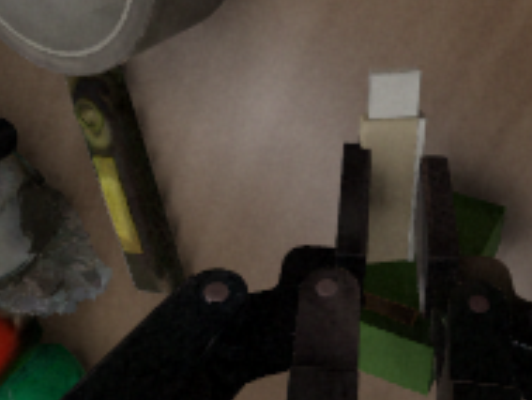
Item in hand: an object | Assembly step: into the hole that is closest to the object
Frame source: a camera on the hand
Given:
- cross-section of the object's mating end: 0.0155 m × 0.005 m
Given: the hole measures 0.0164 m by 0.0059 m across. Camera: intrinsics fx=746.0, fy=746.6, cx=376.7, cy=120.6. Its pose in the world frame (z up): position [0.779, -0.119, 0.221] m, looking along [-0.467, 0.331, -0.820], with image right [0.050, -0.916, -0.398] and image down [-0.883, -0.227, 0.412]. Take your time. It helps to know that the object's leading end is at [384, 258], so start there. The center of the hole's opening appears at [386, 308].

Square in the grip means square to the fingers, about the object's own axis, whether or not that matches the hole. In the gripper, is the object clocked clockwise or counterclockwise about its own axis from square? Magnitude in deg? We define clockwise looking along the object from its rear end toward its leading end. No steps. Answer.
12° counterclockwise

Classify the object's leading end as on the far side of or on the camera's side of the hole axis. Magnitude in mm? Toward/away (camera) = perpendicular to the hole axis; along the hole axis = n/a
4.1 mm to the camera's side

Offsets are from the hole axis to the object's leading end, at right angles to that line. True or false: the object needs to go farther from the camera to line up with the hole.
True
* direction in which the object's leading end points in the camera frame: [-0.04, 0.87, 0.49]

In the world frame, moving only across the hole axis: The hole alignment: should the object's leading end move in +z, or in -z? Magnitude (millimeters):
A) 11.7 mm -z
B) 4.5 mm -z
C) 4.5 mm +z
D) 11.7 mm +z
B

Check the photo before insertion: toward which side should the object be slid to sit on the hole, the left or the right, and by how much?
The right, 1.8 mm

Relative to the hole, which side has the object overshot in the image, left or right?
Left

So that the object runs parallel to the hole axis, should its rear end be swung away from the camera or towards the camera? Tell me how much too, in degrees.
1° away

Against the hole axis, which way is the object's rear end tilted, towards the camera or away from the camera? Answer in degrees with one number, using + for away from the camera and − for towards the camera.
-1
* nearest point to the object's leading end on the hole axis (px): [391, 249]

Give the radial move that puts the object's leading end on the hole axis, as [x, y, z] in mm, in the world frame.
[0.0, -0.3, -4.5]
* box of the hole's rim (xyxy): [358, 293, 415, 323]
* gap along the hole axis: 21.1 mm

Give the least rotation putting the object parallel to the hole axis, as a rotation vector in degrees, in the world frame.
[0, 2, -1]
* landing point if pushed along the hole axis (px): [379, 317]

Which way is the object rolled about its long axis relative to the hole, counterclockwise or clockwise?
counterclockwise
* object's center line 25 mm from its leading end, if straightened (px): [391, 179]
